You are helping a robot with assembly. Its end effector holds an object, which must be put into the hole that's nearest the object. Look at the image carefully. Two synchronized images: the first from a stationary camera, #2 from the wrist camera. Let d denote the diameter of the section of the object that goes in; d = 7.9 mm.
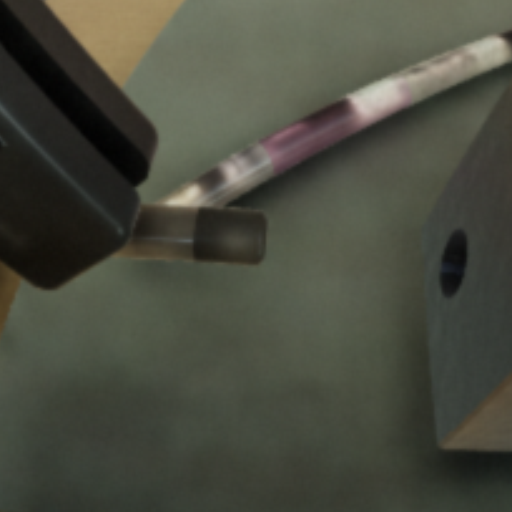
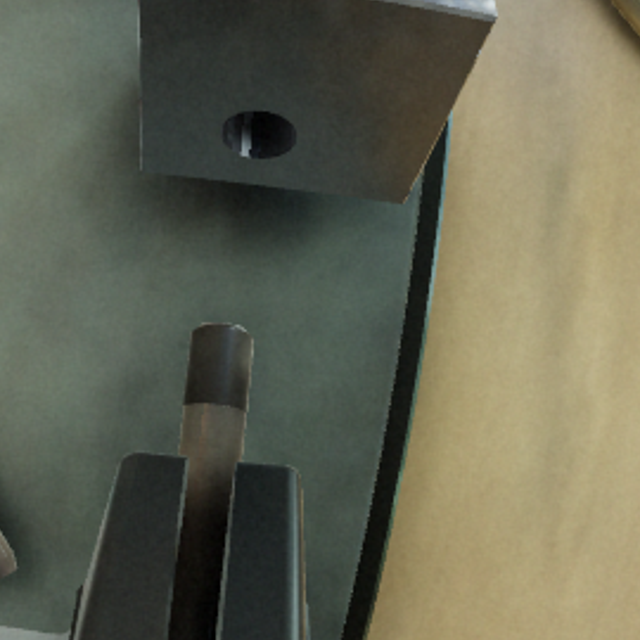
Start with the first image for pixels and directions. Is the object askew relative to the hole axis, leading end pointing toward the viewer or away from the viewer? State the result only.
toward
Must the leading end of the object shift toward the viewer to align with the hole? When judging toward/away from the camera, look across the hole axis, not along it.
yes
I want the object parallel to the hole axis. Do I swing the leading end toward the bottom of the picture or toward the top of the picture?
down
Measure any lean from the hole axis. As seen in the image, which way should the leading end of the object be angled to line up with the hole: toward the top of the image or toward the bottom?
bottom
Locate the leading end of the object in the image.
(267, 238)
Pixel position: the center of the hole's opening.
(453, 263)
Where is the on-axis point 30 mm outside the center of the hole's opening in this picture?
(252, 229)
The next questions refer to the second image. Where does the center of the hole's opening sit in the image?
(258, 135)
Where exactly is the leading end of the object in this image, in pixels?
(222, 329)
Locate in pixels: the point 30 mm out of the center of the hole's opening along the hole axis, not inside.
(243, 336)
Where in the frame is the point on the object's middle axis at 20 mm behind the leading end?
(206, 489)
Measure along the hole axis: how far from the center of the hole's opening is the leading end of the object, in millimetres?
27.5 mm
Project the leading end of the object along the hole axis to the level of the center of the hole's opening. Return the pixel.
(238, 152)
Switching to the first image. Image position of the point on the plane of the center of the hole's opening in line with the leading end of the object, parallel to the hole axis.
(441, 267)
